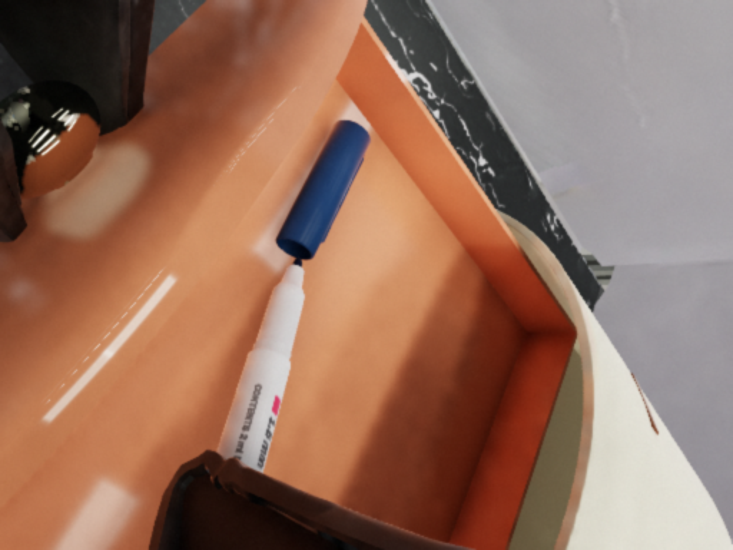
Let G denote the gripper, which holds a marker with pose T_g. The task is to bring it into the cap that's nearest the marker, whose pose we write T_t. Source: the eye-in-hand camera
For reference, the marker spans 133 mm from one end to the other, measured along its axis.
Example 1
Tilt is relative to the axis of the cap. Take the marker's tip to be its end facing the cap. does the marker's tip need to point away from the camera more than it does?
no
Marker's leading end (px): [299, 258]
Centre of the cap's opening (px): [294, 249]
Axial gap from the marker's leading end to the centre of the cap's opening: 3 mm
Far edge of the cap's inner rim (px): [291, 255]
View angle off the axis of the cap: 67°
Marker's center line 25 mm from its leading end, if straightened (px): [256, 343]
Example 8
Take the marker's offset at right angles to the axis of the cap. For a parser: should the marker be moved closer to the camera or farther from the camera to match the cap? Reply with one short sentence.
It should be moved farther from the camera.
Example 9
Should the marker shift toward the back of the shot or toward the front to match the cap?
Toward the back
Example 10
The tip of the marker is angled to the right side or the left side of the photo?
It is angled to the left side.
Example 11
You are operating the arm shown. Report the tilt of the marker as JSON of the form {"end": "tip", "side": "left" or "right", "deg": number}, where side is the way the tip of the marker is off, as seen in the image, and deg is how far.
{"end": "tip", "side": "left", "deg": 7}
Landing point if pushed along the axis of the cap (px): [303, 250]
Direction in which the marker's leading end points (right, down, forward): [0.13, -0.72, 0.68]
